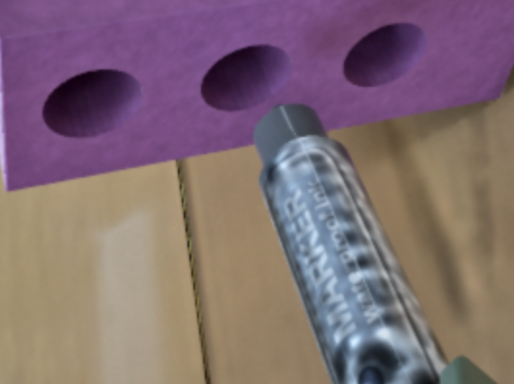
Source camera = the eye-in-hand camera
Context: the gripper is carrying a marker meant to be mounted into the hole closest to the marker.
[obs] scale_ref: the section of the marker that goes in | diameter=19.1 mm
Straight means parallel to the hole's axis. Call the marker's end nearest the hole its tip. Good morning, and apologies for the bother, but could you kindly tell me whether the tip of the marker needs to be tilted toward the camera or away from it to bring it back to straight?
Toward

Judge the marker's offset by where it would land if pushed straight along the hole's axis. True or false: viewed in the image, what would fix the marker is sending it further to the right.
False

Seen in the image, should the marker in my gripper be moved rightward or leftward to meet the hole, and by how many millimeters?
Leftward, 4 mm

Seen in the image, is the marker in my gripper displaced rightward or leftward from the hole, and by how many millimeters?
Rightward, 4 mm
